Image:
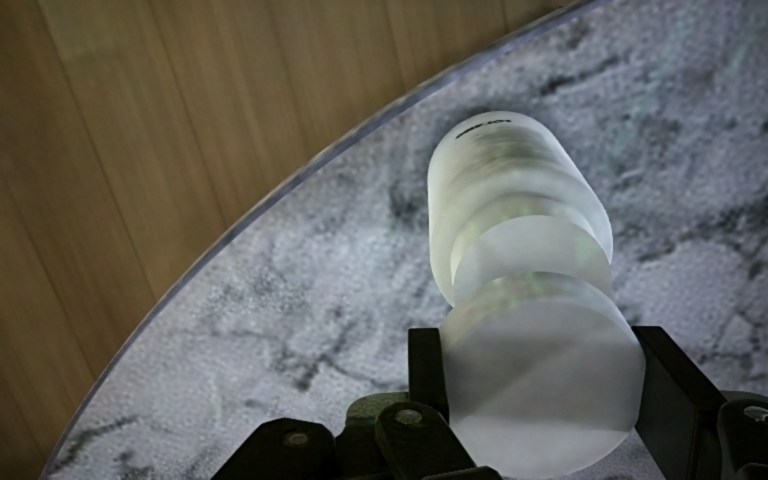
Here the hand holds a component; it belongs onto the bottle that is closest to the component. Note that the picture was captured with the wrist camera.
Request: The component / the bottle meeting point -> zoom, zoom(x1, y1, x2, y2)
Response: zoom(330, 60, 750, 480)
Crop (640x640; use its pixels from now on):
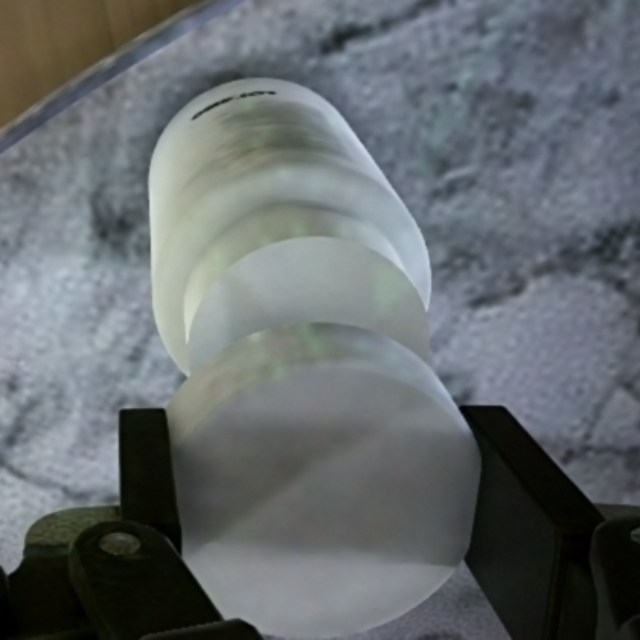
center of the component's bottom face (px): [304, 461]
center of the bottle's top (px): [307, 348]
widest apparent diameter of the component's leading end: 311 px
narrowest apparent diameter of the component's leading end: 264 px
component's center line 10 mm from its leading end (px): [318, 497]
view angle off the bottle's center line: 28°
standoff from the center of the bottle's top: 23.2 mm
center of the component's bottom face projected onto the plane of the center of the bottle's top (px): [285, 388]
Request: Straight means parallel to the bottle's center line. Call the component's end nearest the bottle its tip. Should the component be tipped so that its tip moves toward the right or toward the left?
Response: Its tip should move toward the right.
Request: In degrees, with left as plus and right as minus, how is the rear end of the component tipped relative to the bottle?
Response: -3°
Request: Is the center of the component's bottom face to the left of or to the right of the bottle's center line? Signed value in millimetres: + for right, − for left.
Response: -5.5
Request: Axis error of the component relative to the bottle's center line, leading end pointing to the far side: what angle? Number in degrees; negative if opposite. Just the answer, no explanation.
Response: +1
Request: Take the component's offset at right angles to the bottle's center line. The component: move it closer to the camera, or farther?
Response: Closer
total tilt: 3°
